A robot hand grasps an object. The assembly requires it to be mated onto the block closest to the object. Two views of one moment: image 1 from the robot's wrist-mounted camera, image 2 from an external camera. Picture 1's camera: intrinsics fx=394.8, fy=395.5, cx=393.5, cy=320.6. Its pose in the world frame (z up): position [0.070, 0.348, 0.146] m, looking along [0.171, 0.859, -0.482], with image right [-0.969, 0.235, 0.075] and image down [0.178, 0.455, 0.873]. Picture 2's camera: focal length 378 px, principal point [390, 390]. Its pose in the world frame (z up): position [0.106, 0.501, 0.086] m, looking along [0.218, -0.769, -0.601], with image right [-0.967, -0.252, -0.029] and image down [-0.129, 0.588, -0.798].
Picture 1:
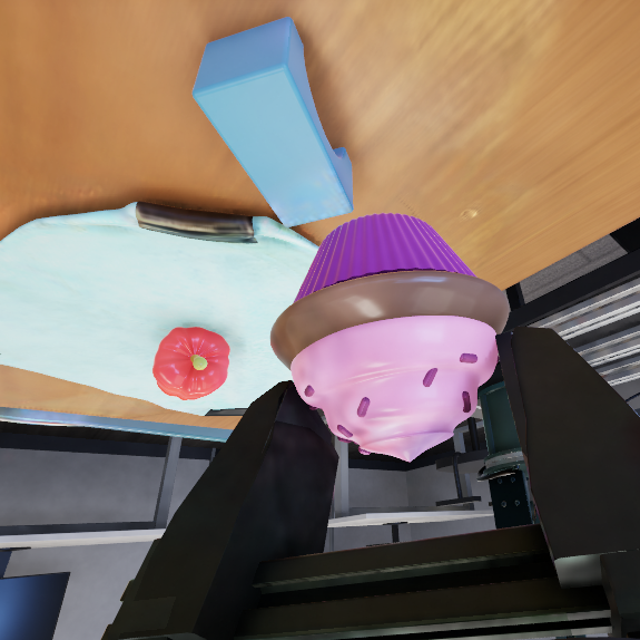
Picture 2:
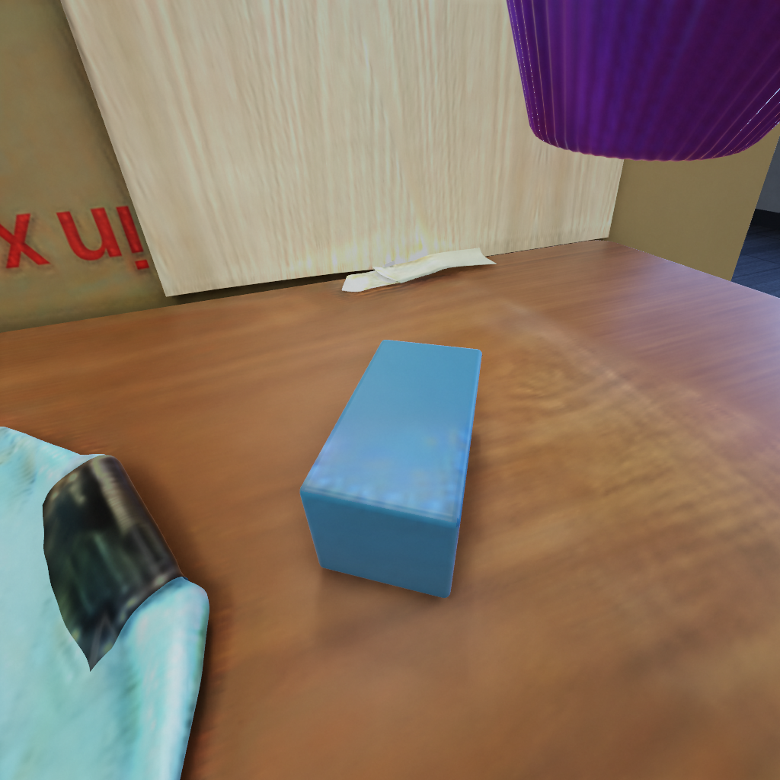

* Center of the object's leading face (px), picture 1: [378, 247]
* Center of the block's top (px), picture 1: [285, 164]
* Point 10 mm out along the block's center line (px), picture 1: [283, 184]
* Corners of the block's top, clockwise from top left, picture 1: [188, 95], [285, 64], [354, 213], [285, 229]
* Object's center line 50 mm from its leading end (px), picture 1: [408, 451]
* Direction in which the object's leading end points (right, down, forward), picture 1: [-0.14, -0.91, 0.38]
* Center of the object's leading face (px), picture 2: [631, 138]
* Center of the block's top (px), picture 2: [409, 403]
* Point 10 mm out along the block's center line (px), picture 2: [409, 368]
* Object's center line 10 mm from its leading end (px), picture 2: [662, 50]
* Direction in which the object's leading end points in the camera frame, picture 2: [0.02, 0.72, 0.70]
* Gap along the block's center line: 52 mm
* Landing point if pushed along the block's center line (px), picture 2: [553, 402]
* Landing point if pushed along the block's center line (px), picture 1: [369, 120]
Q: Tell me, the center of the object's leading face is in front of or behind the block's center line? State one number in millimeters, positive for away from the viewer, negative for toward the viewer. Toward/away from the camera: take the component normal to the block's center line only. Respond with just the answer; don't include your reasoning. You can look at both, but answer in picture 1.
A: -20
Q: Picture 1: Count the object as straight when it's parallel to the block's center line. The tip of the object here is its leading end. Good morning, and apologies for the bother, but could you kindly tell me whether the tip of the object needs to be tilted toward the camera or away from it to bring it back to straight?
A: Away
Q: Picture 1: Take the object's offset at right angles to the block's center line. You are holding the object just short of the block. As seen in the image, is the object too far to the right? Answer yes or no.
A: Yes
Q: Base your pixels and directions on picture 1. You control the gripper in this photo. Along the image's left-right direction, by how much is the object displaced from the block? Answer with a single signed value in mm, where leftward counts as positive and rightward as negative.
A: -27 mm
